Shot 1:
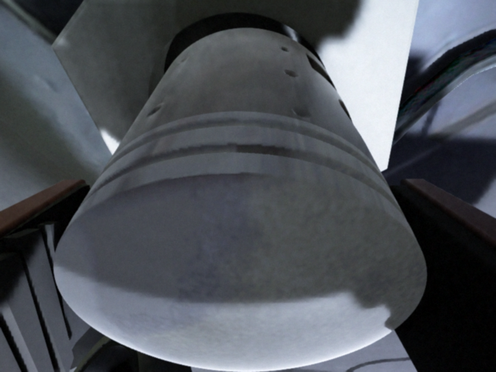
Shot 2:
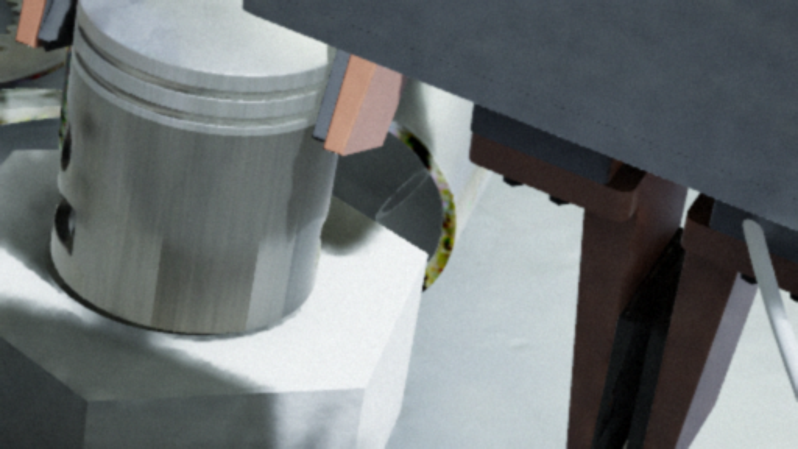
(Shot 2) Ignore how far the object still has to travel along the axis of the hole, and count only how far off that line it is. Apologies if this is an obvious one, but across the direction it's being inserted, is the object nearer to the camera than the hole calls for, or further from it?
nearer
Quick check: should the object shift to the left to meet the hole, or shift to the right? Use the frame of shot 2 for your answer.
It should shift to the left.
